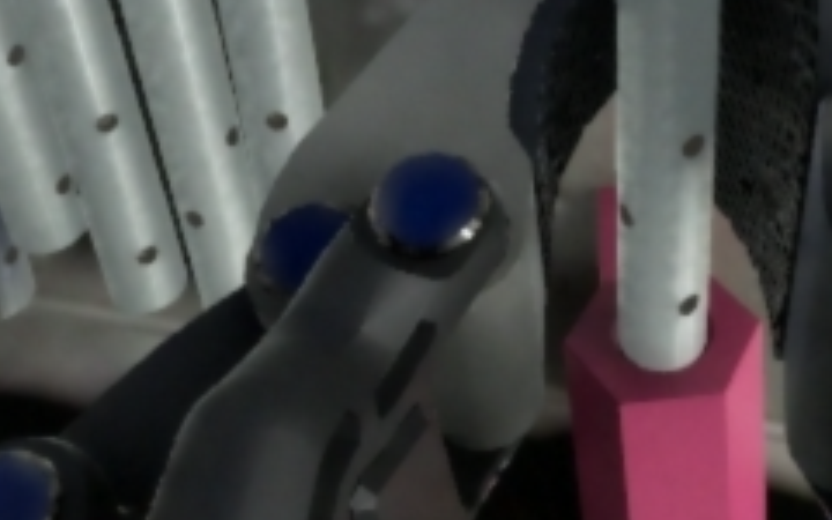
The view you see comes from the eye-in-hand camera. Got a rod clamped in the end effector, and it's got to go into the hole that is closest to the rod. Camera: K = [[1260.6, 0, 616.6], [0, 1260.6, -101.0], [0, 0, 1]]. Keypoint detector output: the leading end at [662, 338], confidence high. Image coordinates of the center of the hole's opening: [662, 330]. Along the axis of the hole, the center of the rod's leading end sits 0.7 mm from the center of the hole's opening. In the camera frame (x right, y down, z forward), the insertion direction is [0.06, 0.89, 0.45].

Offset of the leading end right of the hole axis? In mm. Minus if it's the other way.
-0.1

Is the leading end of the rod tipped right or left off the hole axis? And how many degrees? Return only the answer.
Left, 3°

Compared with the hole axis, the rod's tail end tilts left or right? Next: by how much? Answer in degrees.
Right, 3°
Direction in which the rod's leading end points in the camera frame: [0.01, 0.87, 0.49]

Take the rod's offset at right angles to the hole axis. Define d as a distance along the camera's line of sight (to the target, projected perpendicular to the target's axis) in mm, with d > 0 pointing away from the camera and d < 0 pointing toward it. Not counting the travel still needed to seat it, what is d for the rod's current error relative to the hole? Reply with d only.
-1.9

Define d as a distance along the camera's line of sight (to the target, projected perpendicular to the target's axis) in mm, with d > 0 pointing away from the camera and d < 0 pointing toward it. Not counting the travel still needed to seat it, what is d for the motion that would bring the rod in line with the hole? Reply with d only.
1.9
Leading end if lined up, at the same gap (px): [662, 326]
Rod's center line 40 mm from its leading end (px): [666, 85]
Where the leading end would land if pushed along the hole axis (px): [662, 342]
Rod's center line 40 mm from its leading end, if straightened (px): [645, 78]
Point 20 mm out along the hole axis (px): [654, 209]
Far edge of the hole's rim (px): [660, 293]

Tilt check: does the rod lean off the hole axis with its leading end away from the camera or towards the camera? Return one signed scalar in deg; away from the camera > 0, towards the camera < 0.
2

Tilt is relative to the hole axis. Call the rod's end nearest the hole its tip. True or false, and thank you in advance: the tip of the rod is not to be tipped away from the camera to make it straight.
True
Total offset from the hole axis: 1.9 mm
